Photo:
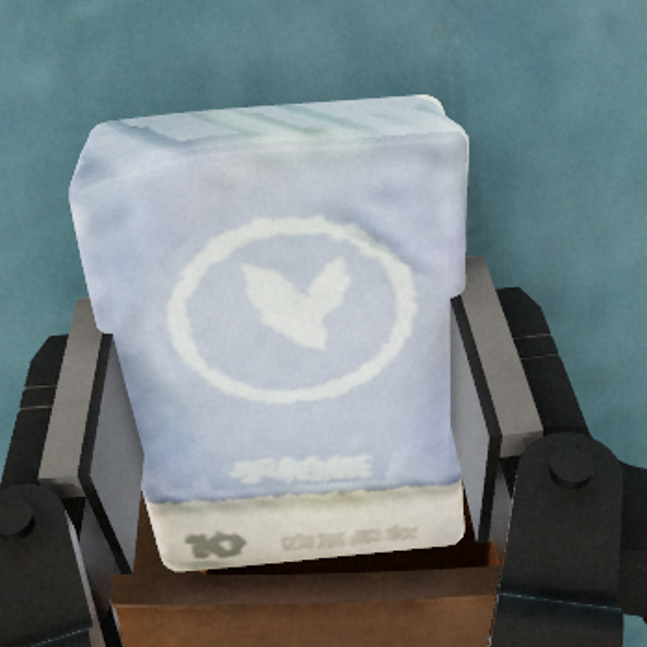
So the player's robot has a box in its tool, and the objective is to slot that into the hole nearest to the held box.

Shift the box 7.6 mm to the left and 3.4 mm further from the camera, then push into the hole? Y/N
No. That move goes the wrong way. Tilt the box's tail end 3° to the right and 9° further from the camera, pivoting on its leading end. Move the box 7.6 mm to the right and 3.4 mm further from the camera. Then guide it straight in.

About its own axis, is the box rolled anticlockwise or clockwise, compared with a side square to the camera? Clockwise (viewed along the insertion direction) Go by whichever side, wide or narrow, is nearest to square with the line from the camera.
Clockwise
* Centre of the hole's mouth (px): (348, 529)
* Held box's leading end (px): (307, 524)
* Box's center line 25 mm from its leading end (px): (295, 417)
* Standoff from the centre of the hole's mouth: 3.9 mm
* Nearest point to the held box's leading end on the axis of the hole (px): (348, 512)
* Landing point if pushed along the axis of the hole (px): (308, 541)
